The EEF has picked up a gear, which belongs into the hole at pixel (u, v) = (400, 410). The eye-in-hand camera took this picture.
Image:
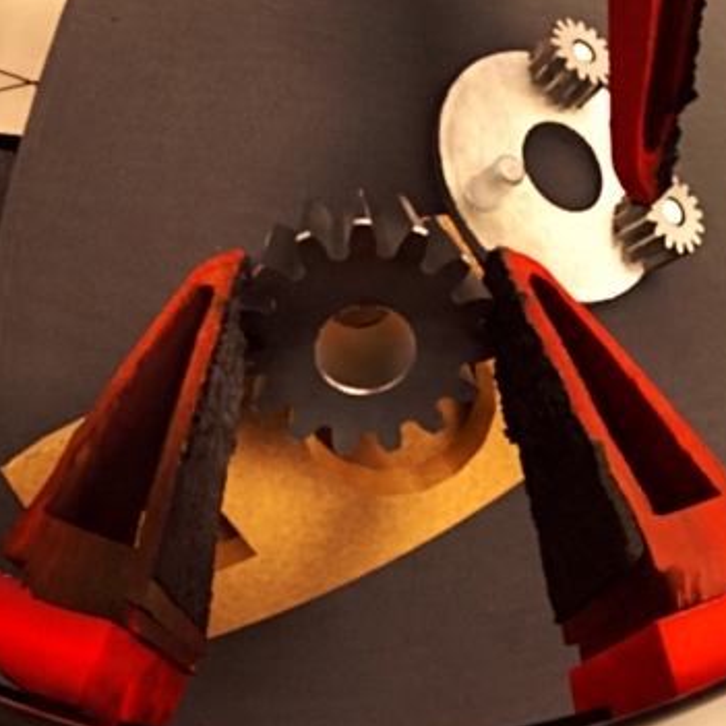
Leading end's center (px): (358, 293)
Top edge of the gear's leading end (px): (359, 187)
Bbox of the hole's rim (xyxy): [300, 316, 495, 495]
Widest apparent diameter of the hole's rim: 198 px
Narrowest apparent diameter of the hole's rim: 176 px
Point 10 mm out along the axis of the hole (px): (408, 425)
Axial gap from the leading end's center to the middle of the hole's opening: 9 mm
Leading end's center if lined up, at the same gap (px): (407, 423)
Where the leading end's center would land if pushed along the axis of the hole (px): (354, 288)

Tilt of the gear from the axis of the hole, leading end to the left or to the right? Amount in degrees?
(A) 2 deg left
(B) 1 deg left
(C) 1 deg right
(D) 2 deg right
D

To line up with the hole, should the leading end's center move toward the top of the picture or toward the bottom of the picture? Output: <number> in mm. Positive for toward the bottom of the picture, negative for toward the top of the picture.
+28

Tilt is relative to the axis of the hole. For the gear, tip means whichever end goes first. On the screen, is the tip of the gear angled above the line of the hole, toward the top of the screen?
Yes

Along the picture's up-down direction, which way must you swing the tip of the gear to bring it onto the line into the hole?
Downward
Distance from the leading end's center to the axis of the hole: 30 mm
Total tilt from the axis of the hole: 15 deg
